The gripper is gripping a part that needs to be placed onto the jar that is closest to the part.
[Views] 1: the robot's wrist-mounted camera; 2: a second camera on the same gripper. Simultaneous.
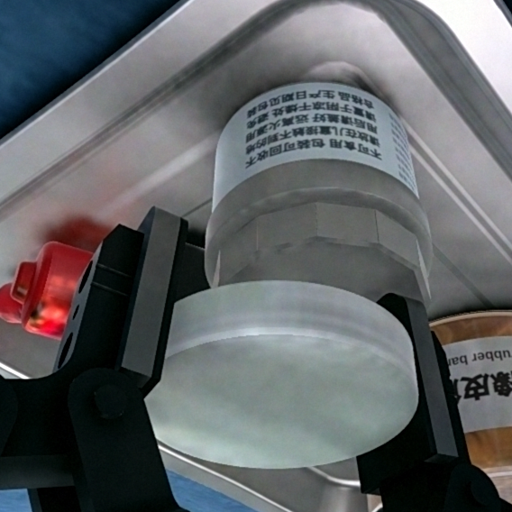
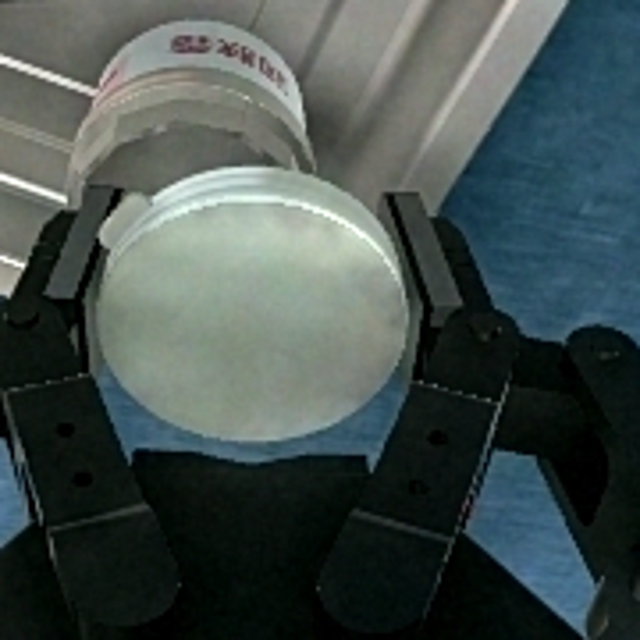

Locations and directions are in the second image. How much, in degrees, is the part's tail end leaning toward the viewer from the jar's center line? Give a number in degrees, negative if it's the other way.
1
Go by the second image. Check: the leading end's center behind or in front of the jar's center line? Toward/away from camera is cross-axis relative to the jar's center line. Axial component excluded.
Behind
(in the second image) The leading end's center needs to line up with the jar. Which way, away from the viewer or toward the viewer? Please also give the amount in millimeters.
1.1 mm toward
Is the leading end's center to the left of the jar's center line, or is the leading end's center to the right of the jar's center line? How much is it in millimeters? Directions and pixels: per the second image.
12.5 mm right
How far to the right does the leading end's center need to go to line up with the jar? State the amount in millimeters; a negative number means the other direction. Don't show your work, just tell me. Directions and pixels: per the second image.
-12.5
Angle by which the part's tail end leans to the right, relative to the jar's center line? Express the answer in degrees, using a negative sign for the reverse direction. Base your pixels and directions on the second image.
0
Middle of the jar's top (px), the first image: (320, 308)
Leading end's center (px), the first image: (273, 361)
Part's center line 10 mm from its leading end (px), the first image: (274, 408)
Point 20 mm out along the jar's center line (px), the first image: (325, 390)
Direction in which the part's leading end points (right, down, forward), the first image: [0.01, -0.82, 0.58]
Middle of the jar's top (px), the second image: (187, 228)
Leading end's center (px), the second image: (252, 295)
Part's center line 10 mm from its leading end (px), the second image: (251, 330)
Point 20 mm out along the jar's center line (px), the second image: (180, 293)
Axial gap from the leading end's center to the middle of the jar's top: 17.9 mm
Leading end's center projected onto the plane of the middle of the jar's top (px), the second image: (252, 236)
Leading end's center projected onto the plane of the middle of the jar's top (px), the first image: (272, 287)
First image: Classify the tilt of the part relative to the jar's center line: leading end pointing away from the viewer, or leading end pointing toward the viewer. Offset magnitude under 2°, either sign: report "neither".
neither
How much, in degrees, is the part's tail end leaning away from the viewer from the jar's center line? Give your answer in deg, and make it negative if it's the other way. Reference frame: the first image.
1
